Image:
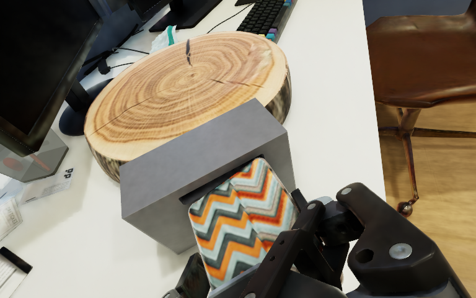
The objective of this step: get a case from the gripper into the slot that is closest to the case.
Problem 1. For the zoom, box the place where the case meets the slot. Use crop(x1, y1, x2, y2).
crop(150, 100, 340, 290)
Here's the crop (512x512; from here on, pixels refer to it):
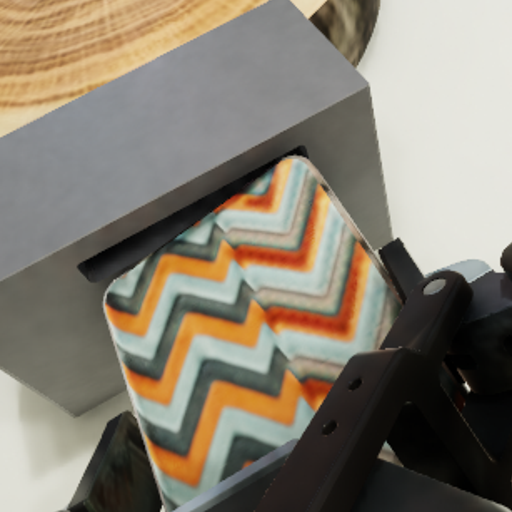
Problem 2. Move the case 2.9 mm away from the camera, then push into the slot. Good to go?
Not yet. That move goes the wrong way. Tilt the case's rear end 4° towards the camera, pivoting on its leading end. Twist it 14° clockwise, as seen from its rear end. Move the case 2.9 mm towards the camera. Then push it straight in.
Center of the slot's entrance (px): [198, 214]
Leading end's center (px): [203, 226]
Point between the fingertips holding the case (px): [272, 342]
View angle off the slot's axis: 52°
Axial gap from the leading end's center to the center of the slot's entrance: 3.1 mm
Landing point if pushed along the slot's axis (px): [200, 219]
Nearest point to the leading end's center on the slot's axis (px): [201, 221]
